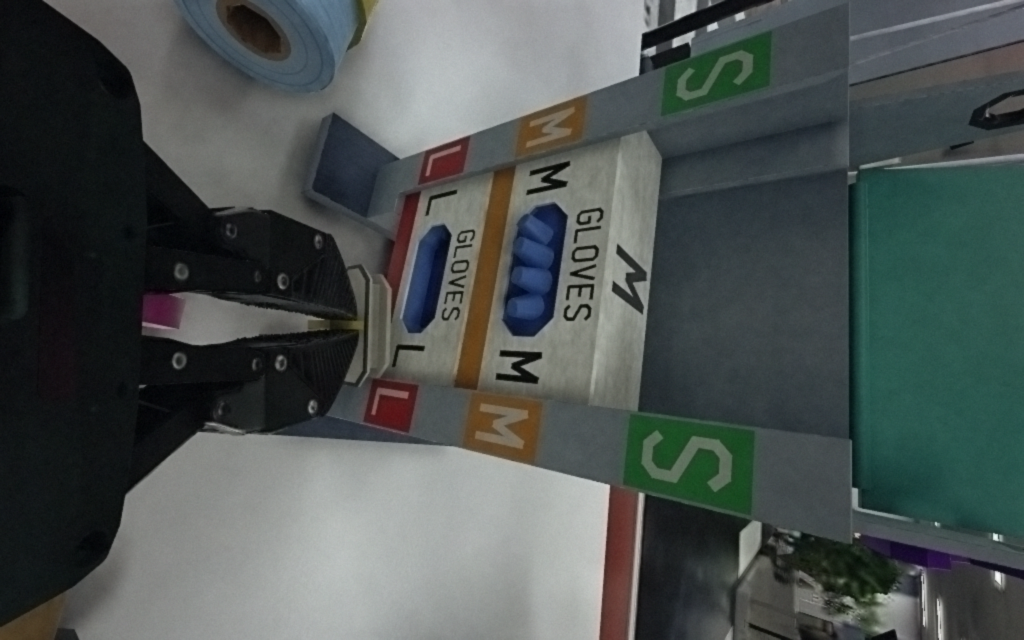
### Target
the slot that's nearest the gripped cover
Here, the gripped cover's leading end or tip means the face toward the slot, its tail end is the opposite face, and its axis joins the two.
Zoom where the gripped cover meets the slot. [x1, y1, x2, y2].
[210, 110, 620, 520]
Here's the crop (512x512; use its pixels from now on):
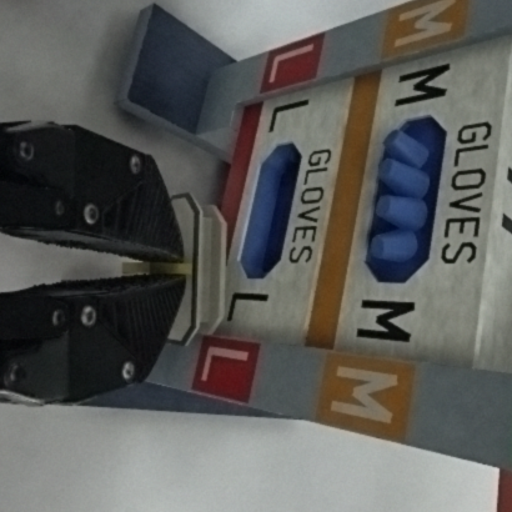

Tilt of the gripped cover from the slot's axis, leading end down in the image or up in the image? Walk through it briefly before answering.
Leading end at (206, 269)
20 mm back along its center line: (159, 268)
If it were straight, that would be at (161, 256)
The difference has a component of 12.5 px down in the image
At about 2.75 px/mm, that's 12.5 / 2.75 = 4.5 mm
Its tail end leans asin(4.5 / 20) = 13° that way, so its leading end points up in the image
Answer: up

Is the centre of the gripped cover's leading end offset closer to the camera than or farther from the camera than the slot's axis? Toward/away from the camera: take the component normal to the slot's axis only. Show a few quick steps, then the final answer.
Leading end at (206, 269), slot at (269, 208)
Gap along the axis ≈ 11.1 mm
Pushed straight in, it lands at (229, 276)
Its miss has a component of 12.4 px farther from the camera
Scale that way ≈ 1.52 px/mm
Offset = 12.4 / 1.52 = 8.2 mm
Answer: farther
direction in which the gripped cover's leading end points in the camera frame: [0.63, 0.04, 0.77]
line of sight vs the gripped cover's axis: 57°
